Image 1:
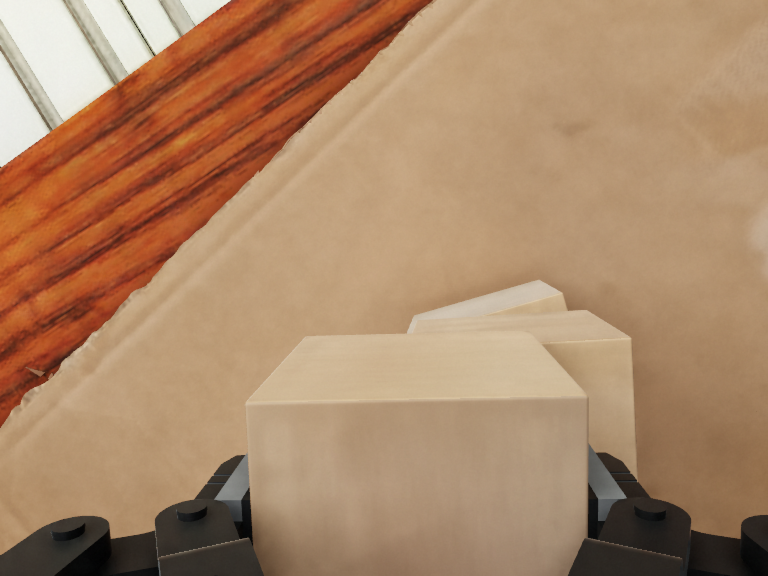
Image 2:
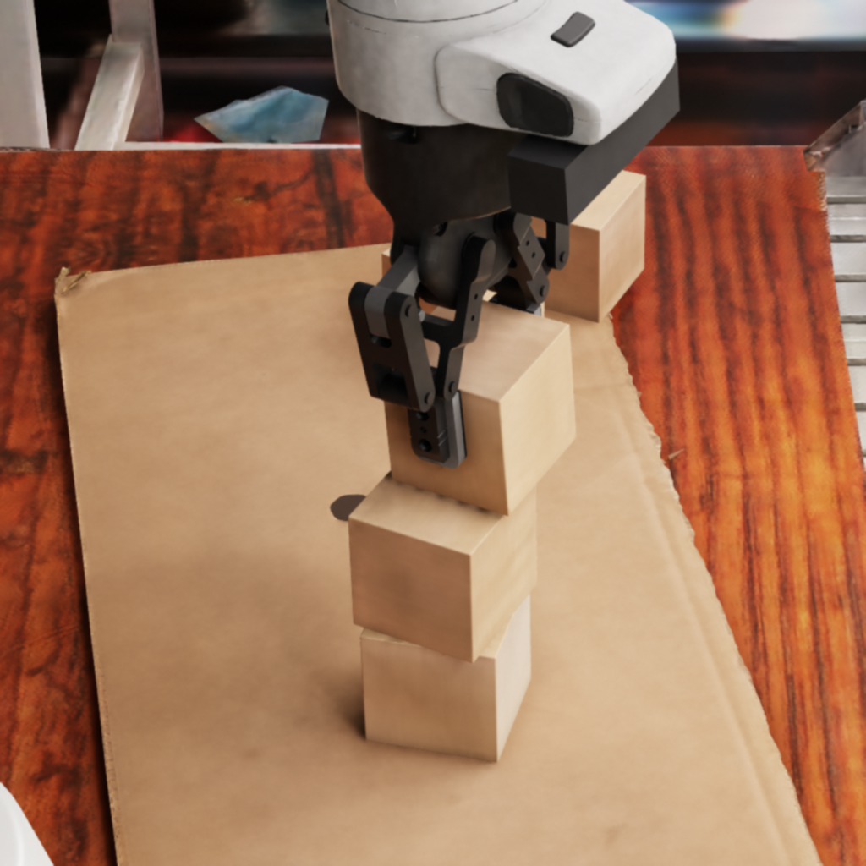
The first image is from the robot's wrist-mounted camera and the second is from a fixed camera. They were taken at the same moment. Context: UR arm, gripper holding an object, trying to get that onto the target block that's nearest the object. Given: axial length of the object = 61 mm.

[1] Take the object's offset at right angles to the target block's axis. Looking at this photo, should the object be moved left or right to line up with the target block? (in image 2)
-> It should be moved left.
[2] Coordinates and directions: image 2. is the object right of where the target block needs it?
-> yes
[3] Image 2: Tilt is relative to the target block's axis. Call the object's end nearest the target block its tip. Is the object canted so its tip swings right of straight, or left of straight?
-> Right
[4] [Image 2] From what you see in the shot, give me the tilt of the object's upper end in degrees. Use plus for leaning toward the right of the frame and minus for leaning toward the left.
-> -3°
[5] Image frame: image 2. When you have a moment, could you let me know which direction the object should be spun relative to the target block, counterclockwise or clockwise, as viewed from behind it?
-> Counterclockwise
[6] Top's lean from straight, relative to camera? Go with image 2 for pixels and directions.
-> 2° toward the camera.
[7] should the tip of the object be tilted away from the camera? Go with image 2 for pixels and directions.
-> no
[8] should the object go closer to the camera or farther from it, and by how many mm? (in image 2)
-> closer to the camera, 21 mm
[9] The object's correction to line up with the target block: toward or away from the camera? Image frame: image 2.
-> Toward
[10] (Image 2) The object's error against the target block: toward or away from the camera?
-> Away
